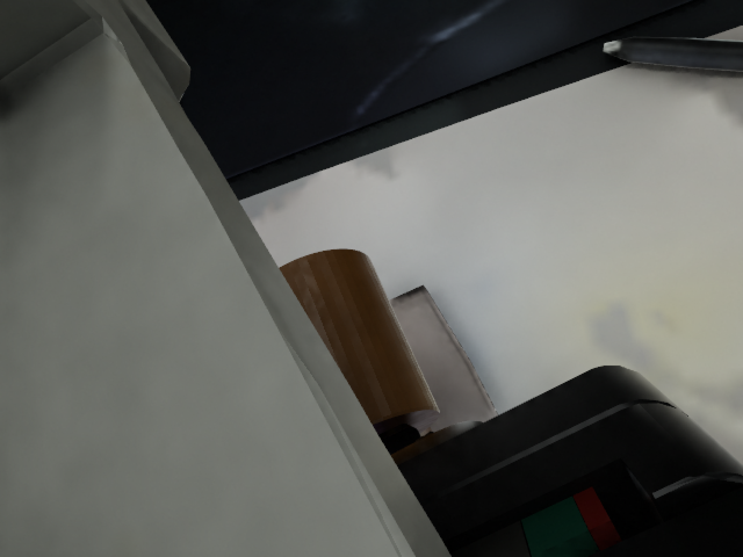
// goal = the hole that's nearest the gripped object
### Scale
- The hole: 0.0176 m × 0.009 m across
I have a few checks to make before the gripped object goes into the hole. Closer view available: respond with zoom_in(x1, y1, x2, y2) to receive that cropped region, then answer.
zoom_in(290, 340, 490, 540)
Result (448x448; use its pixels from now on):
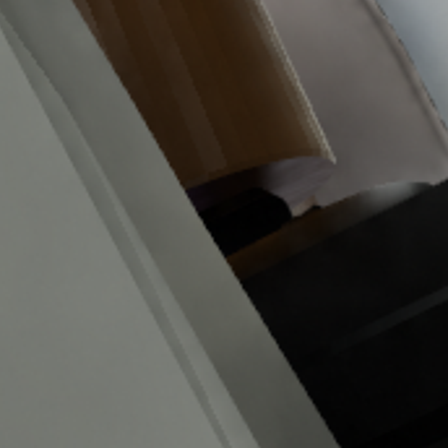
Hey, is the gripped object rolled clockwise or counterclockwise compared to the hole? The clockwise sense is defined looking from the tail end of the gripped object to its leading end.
clockwise
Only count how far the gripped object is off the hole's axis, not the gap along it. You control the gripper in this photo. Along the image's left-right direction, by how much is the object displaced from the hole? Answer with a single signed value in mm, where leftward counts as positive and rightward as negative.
-4 mm
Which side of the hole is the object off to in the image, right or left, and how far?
Right, 4 mm
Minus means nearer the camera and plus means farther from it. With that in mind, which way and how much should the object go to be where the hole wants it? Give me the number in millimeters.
+2 mm
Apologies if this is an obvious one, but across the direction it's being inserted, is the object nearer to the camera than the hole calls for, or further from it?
nearer
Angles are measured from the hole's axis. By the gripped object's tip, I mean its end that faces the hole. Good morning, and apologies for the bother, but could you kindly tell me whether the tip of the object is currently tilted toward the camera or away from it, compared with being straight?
Toward
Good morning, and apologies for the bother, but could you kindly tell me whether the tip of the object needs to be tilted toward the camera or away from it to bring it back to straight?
Away
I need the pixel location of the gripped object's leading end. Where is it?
[221, 217]
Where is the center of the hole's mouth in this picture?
[186, 230]
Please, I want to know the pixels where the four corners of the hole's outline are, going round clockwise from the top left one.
[89, 265], [255, 185], [278, 196], [121, 272]
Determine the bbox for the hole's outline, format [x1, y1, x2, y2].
[89, 185, 278, 272]
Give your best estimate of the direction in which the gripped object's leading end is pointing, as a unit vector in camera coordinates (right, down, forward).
[-0.40, -0.84, 0.38]
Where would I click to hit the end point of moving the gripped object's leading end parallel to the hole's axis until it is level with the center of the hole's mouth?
[218, 211]
